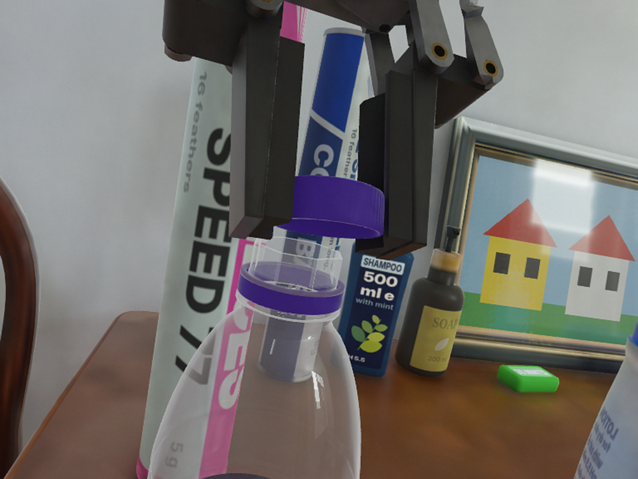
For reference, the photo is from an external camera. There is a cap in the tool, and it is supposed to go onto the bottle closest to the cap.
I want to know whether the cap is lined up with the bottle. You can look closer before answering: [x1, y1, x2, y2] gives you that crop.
[220, 100, 460, 340]
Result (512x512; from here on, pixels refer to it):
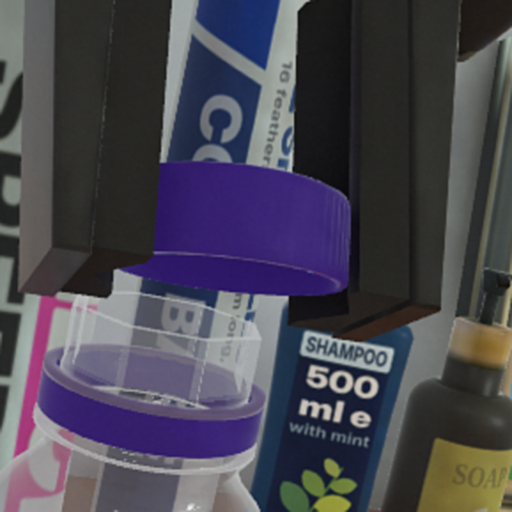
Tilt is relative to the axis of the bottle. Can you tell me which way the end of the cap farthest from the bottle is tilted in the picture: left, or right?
Left
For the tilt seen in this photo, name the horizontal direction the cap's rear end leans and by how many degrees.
Left, 5°
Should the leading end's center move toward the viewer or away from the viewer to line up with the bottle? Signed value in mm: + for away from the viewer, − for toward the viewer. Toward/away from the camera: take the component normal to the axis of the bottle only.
0.6
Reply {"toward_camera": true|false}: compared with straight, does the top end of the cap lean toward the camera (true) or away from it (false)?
{"toward_camera": false}
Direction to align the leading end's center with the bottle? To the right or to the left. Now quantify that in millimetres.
6.9 mm left
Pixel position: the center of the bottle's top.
[167, 314]
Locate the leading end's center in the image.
[226, 276]
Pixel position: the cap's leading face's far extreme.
[223, 291]
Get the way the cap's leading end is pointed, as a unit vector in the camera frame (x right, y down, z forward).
[-0.11, 0.99, -0.13]
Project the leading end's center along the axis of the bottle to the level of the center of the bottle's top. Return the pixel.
[216, 324]
